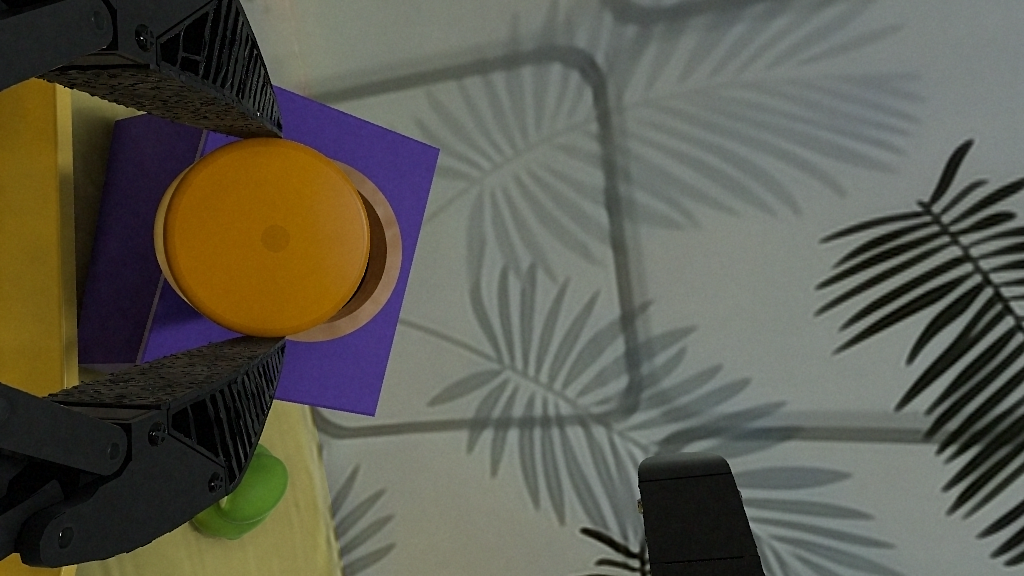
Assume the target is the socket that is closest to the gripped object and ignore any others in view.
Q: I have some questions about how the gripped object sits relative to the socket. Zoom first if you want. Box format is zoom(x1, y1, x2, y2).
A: zoom(0, 50, 510, 560)
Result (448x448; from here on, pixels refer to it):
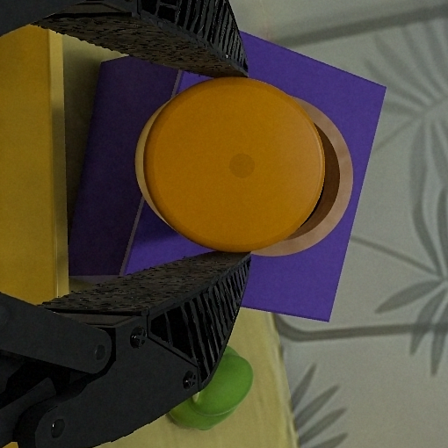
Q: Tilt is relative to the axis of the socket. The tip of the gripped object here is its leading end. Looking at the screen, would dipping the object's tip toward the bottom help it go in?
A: Yes
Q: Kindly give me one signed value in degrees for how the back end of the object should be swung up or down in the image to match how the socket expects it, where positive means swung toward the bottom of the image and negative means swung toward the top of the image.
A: -4.3°
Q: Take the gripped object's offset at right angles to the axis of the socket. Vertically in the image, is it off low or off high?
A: High
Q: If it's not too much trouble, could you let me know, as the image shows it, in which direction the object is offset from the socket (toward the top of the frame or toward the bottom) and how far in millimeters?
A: Toward the top of the frame, 1 mm
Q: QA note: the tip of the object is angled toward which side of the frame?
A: Left
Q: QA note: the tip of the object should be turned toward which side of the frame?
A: Right
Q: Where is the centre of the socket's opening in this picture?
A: (275, 174)
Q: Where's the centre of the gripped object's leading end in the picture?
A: (219, 164)
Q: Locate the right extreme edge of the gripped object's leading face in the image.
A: (293, 167)
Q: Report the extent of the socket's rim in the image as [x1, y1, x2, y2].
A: [203, 107, 339, 241]
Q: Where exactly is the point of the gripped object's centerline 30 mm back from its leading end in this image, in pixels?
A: (237, 165)
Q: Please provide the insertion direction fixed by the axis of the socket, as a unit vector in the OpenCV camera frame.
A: [-0.48, 0.00, 0.87]
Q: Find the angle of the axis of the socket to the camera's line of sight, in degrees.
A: 13.3 deg
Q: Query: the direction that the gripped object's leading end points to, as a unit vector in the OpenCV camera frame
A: [-0.52, -0.07, 0.85]
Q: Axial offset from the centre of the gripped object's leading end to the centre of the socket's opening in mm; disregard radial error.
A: Unclear from nearly end-on: roughly 8 to 35 mm. A look from the side would settle it.
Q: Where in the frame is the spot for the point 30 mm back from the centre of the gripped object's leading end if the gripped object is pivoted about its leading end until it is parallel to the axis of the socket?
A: (233, 158)
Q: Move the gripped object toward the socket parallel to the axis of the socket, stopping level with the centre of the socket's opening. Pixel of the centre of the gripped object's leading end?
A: (208, 169)
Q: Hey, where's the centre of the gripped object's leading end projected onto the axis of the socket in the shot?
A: (291, 170)
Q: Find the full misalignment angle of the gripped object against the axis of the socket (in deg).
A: 4.9 deg
